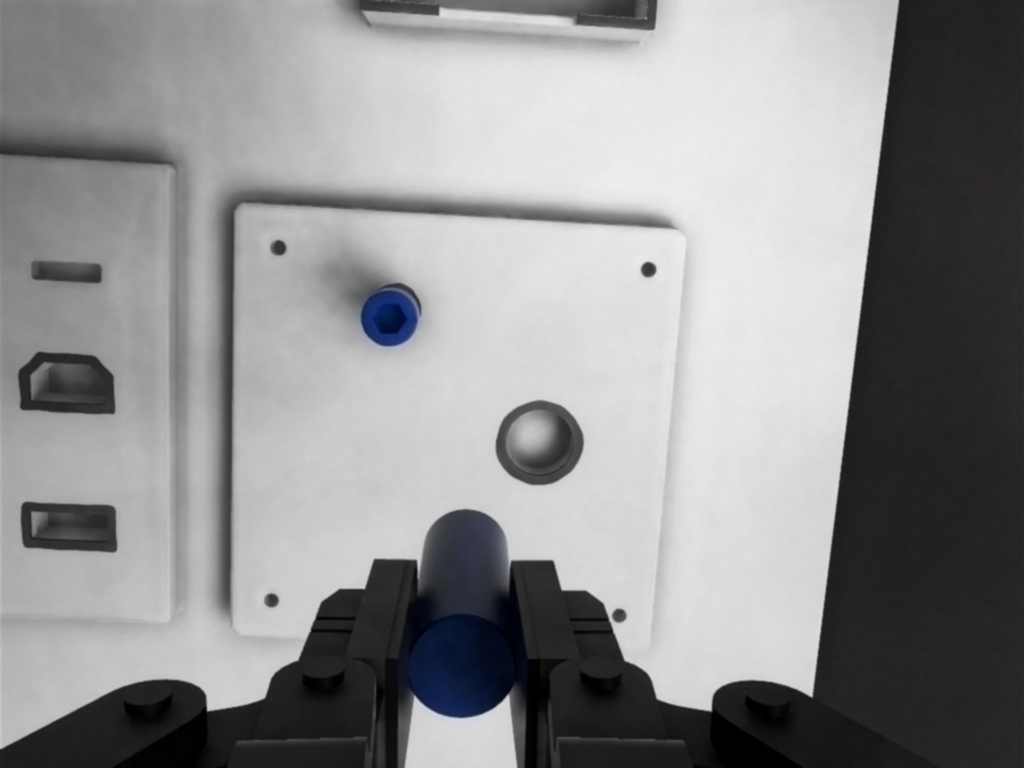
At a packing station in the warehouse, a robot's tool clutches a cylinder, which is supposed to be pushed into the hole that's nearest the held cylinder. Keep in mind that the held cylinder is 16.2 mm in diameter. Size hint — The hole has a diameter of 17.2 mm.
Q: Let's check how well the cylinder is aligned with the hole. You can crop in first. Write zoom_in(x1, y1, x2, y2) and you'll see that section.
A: zoom_in(240, 378, 630, 768)
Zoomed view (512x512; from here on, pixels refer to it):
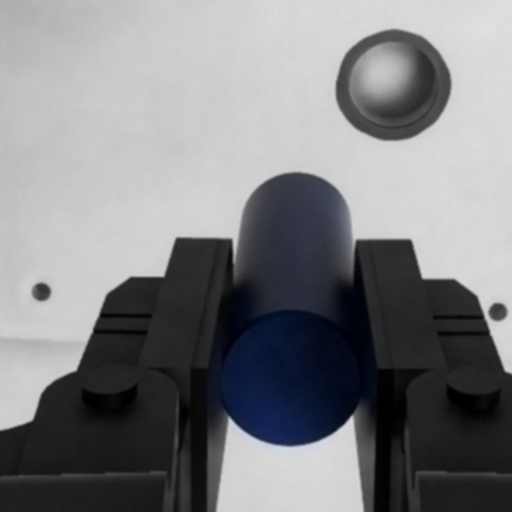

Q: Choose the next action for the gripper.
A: Move the cylinder 18 mm right and 6 mm up in the image. Then push it straight in.
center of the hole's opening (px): (393, 85)
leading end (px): (296, 224)
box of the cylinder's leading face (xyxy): [241, 171, 351, 276]
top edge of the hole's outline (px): (393, 41)
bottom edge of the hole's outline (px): (393, 128)
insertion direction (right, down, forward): [-0.03, -0.18, 0.98]
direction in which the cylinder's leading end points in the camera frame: [-0.03, -0.19, 0.98]

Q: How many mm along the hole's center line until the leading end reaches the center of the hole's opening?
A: Can't tell exactly when looking along the axis: about 50 to 76 mm. A side view would settle it.
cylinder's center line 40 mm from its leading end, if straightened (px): (290, 342)
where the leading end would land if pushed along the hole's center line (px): (301, 117)
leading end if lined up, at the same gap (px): (417, 182)
